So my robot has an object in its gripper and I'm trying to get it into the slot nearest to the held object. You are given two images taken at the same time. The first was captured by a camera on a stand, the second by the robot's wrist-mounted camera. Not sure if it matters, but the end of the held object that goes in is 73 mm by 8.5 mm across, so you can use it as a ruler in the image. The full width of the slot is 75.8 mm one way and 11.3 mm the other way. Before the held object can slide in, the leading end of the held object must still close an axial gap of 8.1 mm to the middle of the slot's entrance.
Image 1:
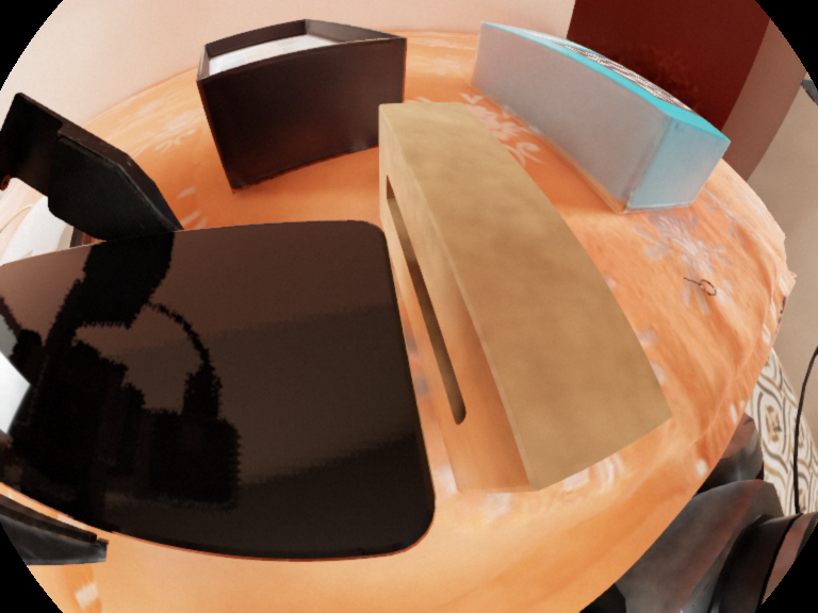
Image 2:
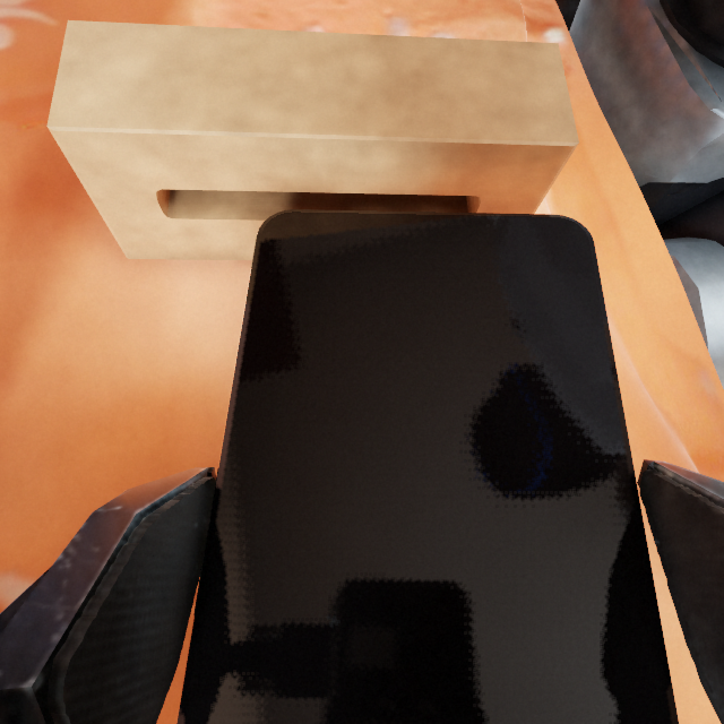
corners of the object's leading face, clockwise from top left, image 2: [273, 205], [576, 211], [565, 235], [279, 229]
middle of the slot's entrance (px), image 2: [322, 207]
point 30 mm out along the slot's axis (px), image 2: [324, 322]
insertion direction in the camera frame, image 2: [-0.04, -0.94, 0.34]
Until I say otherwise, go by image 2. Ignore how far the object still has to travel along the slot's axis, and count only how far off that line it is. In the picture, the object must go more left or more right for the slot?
More left
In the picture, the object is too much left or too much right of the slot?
Too much right
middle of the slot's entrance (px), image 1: [415, 273]
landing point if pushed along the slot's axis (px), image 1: [445, 337]
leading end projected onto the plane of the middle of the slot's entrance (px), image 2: [419, 190]
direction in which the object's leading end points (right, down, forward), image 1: [0.98, -0.04, 0.20]
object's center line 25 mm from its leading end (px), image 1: [273, 352]
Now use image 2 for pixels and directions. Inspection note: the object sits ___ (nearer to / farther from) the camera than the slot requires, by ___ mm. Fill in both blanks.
Nearer to, 4.2 mm
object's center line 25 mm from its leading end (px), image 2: [422, 316]
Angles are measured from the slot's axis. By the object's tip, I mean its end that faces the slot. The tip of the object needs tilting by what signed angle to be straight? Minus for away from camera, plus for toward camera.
+6°
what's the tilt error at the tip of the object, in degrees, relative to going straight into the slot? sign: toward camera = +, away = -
-6°
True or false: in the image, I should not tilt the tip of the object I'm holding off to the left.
False
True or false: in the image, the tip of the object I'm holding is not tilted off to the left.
True
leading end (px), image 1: [405, 345]
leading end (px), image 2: [422, 220]
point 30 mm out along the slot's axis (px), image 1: [295, 293]
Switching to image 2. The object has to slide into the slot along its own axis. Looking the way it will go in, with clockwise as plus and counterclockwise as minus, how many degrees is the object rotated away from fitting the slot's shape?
-6°
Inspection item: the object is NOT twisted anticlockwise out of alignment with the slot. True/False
False
